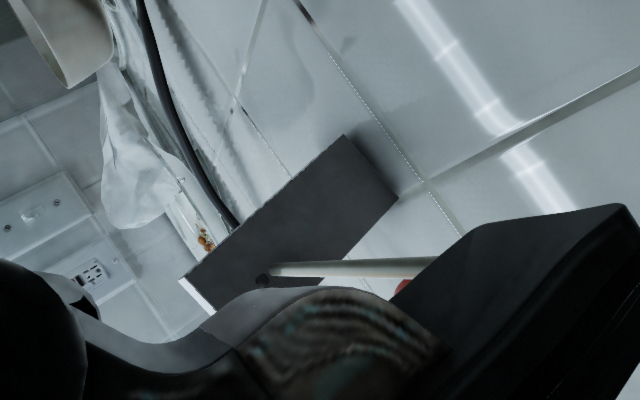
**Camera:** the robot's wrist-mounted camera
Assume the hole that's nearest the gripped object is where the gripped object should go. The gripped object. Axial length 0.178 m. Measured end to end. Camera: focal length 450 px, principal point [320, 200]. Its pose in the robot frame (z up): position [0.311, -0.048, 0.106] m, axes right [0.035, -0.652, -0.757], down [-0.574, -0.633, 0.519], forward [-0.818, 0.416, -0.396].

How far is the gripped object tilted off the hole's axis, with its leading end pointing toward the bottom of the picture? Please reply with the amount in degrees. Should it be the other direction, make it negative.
-2.8
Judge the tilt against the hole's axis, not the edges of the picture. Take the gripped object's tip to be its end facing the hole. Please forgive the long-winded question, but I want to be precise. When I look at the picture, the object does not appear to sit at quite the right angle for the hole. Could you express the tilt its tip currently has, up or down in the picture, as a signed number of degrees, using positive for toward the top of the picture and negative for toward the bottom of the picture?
+2.8°
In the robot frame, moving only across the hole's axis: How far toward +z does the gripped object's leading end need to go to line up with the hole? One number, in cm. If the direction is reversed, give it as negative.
0.49
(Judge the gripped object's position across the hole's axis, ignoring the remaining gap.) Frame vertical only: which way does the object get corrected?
Toward the bottom
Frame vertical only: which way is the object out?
Toward the top
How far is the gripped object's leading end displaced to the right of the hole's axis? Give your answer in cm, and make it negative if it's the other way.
0.31
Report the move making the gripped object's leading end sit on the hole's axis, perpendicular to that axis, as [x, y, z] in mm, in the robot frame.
[-0.7, -1.2, 4.9]
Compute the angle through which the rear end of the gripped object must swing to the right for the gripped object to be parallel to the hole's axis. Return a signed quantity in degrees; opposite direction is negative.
-1.0
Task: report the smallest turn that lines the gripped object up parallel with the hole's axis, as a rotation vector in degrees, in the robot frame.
[0, 1, 3]
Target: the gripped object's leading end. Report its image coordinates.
[274, 269]
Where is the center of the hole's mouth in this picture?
[262, 280]
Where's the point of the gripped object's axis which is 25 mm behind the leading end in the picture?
[294, 269]
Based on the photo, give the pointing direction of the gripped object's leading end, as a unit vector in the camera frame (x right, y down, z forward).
[-0.36, 0.14, 0.92]
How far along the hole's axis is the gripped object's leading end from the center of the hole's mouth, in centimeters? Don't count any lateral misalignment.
Unclear when looking along the axis: about 0.00 to 1.90 cm. A side view would help.
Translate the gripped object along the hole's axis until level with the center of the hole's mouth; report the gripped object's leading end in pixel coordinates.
[270, 270]
